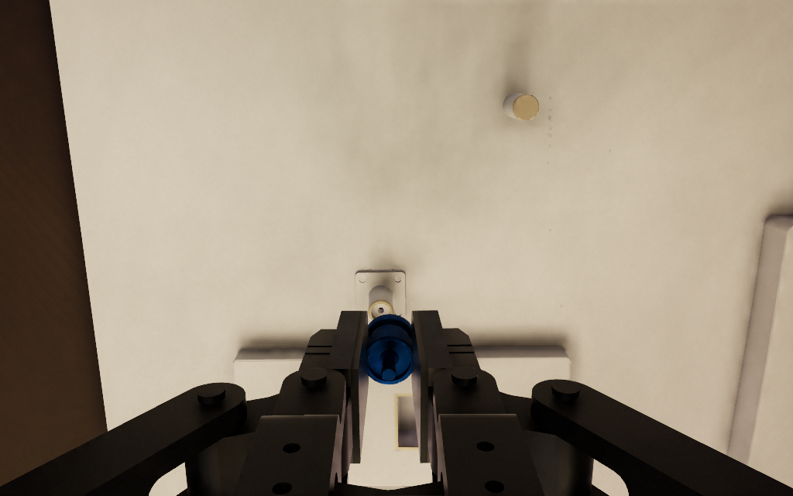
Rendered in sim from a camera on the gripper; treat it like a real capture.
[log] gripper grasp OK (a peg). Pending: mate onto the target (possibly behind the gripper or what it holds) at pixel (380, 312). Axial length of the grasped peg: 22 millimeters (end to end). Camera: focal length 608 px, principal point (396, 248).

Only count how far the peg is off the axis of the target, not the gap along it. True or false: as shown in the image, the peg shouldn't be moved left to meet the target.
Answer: False
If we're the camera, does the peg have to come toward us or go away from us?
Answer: away from us
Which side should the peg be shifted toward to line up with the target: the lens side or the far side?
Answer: the far side
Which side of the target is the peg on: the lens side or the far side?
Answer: the lens side
